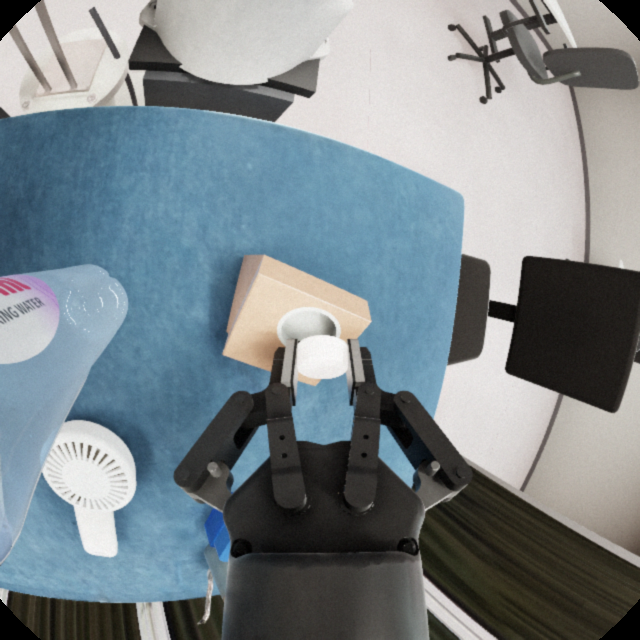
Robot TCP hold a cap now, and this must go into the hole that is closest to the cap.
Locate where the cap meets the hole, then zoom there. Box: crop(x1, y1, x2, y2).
crop(260, 270, 400, 410)
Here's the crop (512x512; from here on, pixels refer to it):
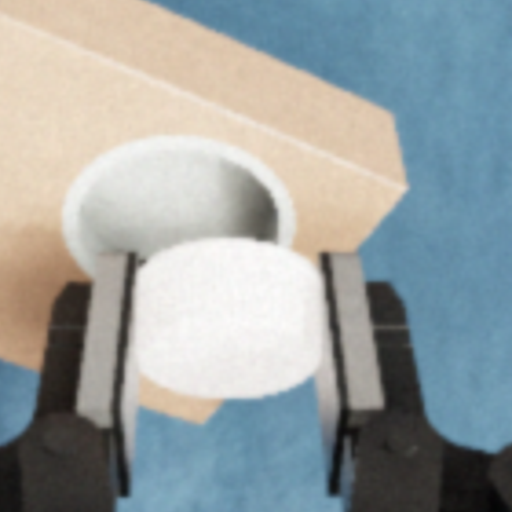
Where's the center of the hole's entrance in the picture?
(178, 227)
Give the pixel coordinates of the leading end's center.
(228, 286)
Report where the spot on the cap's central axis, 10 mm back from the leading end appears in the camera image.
(227, 338)
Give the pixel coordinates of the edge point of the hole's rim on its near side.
(177, 148)
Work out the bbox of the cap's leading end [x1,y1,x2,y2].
[135, 237, 320, 328]
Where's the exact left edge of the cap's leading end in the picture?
(135, 284)
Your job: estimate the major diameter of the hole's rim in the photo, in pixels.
201
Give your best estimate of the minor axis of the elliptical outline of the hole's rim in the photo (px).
147
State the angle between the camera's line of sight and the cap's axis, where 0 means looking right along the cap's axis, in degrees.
61
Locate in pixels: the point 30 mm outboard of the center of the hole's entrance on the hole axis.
(175, 352)
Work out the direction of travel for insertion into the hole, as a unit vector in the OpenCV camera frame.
[-0.01, -0.65, 0.76]
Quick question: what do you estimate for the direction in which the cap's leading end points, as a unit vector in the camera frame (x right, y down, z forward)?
[0.01, -0.82, 0.57]
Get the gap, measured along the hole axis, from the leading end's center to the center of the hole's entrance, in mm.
16
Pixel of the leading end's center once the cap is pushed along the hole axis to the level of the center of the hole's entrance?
(226, 223)
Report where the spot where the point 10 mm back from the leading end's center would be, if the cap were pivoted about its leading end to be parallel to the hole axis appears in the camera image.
(229, 329)
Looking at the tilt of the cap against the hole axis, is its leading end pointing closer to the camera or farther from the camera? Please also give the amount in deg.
15° closer
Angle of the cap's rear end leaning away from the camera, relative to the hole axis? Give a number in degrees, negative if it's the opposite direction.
15
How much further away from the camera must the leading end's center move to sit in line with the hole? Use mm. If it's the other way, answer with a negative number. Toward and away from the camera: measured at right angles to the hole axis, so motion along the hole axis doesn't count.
1
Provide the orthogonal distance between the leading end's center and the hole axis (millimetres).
9
